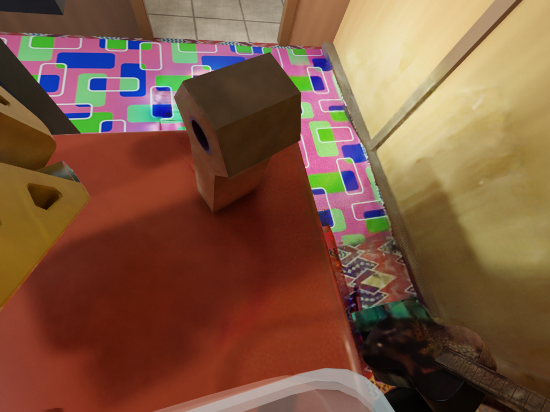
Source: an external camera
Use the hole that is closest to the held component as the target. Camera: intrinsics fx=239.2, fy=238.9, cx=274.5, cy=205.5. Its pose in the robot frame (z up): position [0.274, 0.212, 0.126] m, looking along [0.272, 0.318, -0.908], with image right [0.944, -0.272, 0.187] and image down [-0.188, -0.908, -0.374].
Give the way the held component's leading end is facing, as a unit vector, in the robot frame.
[0.93, 0.37, -0.04]

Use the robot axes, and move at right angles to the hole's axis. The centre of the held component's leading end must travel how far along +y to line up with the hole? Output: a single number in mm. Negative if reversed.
-2.7

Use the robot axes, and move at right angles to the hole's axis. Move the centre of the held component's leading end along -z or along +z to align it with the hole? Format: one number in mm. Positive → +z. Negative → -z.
-1.7

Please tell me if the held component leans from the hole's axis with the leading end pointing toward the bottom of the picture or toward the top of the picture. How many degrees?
down, 1 degree

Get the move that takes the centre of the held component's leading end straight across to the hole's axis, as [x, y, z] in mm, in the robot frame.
[1.0, -2.7, -1.7]

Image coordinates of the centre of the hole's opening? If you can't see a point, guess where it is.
[200, 136]

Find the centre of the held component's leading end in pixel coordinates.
[73, 175]

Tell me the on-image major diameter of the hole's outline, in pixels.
36 px

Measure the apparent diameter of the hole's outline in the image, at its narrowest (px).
8 px

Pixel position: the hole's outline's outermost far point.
[196, 137]

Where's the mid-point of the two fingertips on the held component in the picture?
[59, 184]

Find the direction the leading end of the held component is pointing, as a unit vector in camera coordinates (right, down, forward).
[0.77, -0.49, 0.40]

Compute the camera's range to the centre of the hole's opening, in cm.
7.9 cm

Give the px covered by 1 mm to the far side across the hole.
0.8

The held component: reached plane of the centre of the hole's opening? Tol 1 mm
no

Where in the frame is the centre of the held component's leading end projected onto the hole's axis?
[82, 187]

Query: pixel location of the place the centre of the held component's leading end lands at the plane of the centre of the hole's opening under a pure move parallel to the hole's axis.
[194, 125]

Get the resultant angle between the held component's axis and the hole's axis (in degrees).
2 degrees
